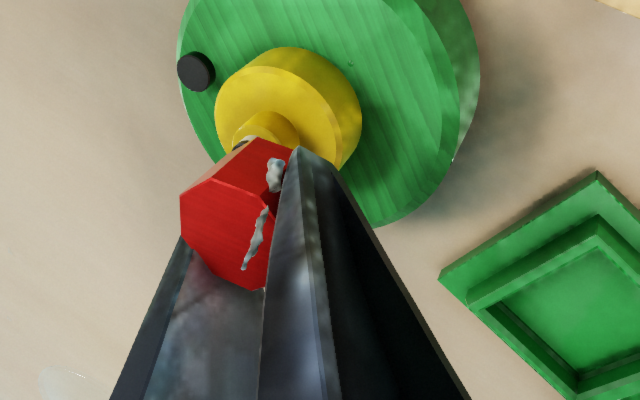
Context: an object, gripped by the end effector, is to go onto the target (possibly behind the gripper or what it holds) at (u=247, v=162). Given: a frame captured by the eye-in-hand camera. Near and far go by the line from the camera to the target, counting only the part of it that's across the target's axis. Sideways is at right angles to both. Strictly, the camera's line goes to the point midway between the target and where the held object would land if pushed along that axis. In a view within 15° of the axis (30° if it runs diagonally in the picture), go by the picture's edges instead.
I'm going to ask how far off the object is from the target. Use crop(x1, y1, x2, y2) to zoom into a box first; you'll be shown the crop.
crop(140, 60, 400, 320)
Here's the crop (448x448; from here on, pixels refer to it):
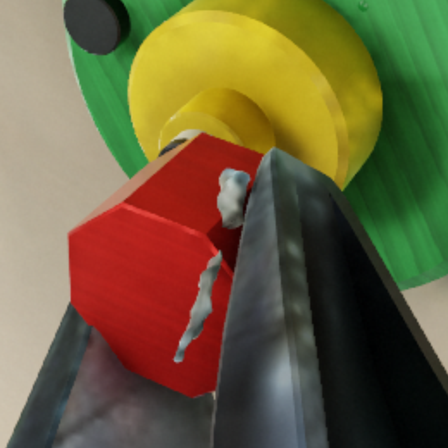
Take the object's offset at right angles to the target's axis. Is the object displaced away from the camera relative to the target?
No
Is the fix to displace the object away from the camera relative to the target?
Yes
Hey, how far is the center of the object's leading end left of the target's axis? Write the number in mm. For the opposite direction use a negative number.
-7.4
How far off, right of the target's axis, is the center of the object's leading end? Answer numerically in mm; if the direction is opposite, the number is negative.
7.4
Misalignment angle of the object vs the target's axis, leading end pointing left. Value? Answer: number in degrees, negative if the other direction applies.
-1
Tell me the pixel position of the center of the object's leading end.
(234, 226)
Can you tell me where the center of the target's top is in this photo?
(185, 176)
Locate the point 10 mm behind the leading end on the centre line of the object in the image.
(184, 279)
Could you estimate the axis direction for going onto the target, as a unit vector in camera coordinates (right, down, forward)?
[0.40, -0.53, 0.75]
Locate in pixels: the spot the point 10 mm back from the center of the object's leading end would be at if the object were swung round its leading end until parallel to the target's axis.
(186, 280)
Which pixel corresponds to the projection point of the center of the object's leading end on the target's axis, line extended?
(144, 216)
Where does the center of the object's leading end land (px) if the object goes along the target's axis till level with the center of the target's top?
(272, 183)
